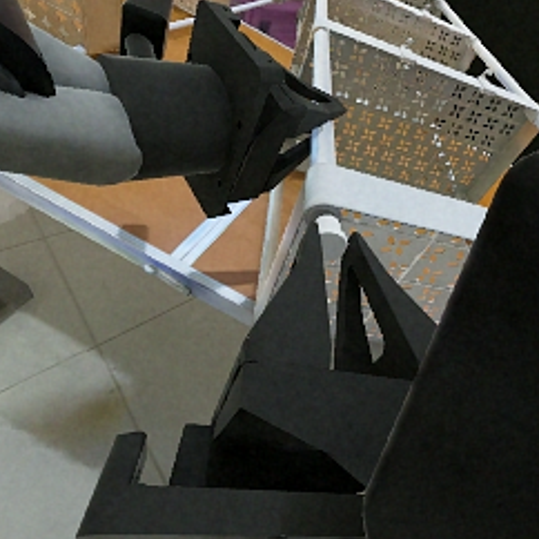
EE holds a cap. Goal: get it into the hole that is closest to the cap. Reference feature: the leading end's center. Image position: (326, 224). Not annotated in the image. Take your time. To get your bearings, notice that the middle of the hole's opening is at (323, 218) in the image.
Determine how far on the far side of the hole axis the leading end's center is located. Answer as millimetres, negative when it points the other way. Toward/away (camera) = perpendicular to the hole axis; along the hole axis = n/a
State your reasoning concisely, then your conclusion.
Leading end at (326, 224), hole at (323, 218)
Gap along the axis ≈ 3.3 mm
Pushed straight in, it lands at (326, 219)
Its miss has a component of 0.8 px away from the camera
Scale that way ≈ 1.39 px/mm
Offset = 0.8 / 1.39 = 0.6 mm
Answer: 0.6
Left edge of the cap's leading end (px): (313, 224)
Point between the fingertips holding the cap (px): (330, 235)
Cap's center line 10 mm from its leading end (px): (327, 238)
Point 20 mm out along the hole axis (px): (323, 250)
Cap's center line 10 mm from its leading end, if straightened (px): (326, 240)
